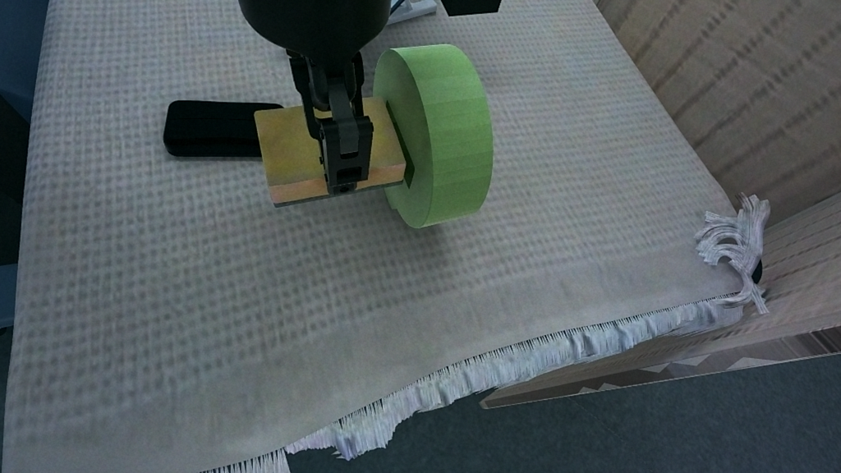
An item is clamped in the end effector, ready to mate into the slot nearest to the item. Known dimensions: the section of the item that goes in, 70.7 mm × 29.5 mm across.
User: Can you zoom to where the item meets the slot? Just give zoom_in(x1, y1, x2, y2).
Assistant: zoom_in(260, 0, 520, 260)
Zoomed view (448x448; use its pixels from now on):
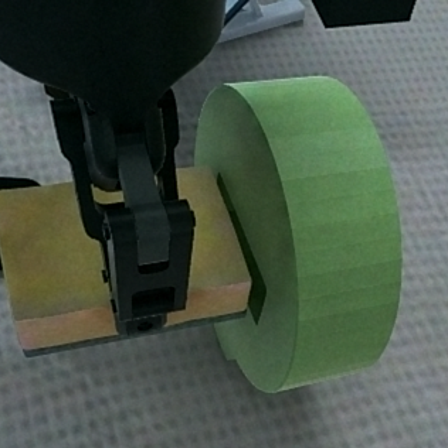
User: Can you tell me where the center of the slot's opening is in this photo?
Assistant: (237, 248)
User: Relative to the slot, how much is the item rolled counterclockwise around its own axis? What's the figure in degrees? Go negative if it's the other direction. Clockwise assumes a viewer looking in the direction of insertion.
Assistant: 0.6
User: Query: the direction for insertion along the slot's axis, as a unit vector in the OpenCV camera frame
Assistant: [0.93, -0.22, 0.30]
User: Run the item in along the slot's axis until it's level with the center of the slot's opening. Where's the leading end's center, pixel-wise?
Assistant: (235, 239)
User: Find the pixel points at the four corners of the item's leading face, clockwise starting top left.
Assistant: (211, 162), (254, 280), (247, 318), (208, 205)
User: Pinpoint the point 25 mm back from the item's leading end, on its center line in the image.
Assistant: (177, 248)
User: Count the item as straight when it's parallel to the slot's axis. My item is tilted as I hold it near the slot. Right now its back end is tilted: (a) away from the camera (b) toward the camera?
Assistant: a
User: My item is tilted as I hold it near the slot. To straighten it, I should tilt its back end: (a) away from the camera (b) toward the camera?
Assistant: b
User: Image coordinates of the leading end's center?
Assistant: (229, 240)
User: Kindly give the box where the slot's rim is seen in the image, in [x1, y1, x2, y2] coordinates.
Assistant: [212, 168, 267, 327]
